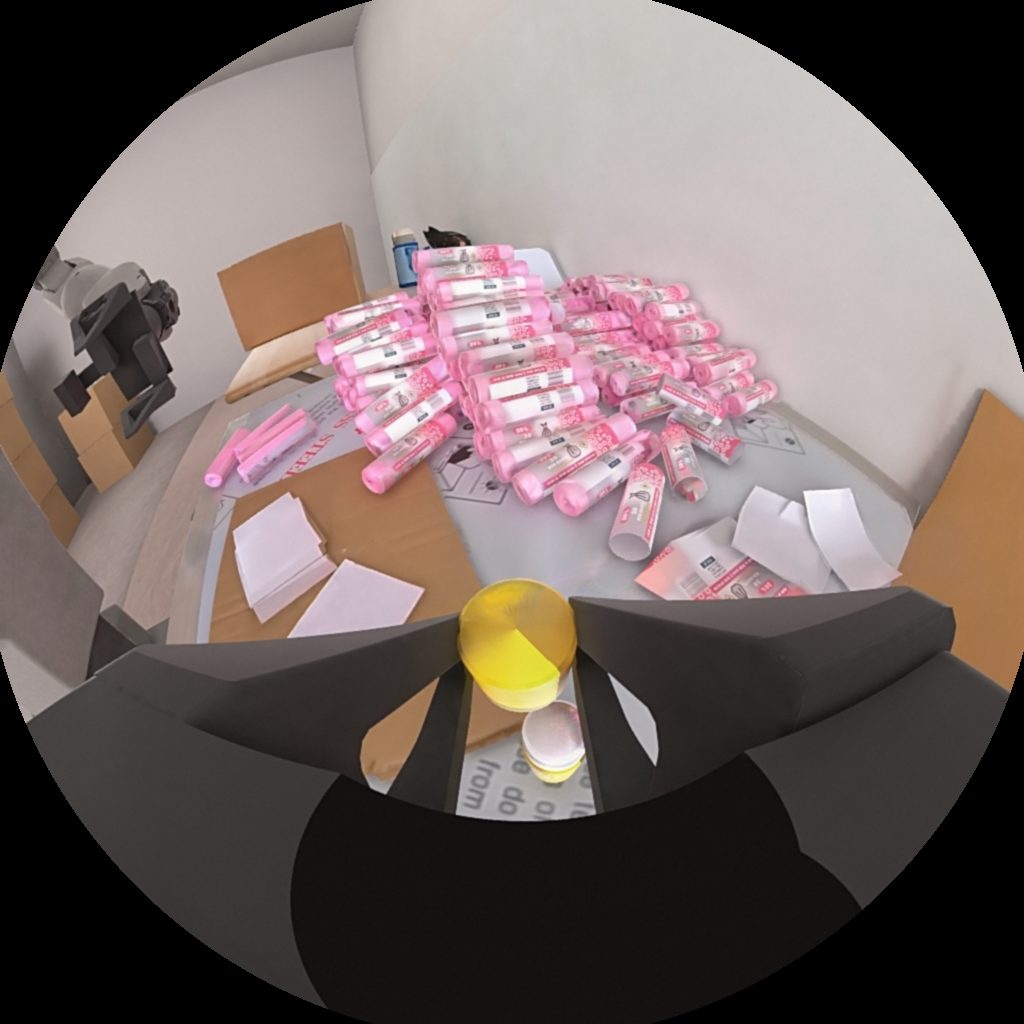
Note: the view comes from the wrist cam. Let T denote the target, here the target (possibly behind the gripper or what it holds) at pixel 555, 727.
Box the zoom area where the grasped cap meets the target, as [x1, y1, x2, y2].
[380, 560, 640, 820]
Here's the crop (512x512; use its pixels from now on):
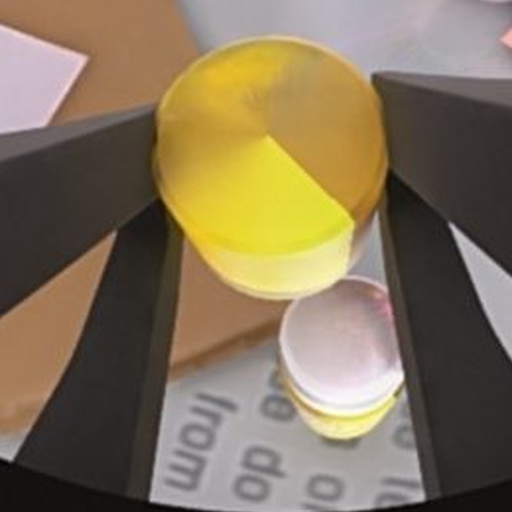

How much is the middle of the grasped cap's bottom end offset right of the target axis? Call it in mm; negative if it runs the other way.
-7.5

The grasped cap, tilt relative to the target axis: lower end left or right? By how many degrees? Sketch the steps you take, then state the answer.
Lower end at (281, 211)
20 mm back along its center line: (273, 164)
If it were straight, that would be at (268, 151)
The difference has a component of 3.2 px right
At about 8.58 px/mm, that's 3.2 / 8.58 = 0.4 mm
Its rear end leans asin(0.4 / 20) = 1° that way, so its lower end points left
So: Left, 1°

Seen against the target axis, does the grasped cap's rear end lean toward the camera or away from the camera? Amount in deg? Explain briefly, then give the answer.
If it were straight, the grasped cap would be seen about 22° from end-on
It's seen about 16° from end-on
Its rear end leans 22 - 16 = 6° toward the camera, so its lower end points away from the camera
So: Toward, 6°

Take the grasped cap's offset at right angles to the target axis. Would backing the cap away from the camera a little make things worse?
Yes

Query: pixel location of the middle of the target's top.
(346, 330)

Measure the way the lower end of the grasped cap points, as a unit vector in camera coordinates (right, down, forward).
[0.07, 0.65, 0.76]

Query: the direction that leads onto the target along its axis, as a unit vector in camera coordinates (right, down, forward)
[0.10, 0.71, 0.70]

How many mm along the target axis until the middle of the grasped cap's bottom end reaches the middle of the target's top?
Hard to tell from nearly end-on: roughly 12 to 25 mm. A side view would help.

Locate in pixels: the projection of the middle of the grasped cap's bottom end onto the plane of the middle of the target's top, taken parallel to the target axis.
(287, 244)
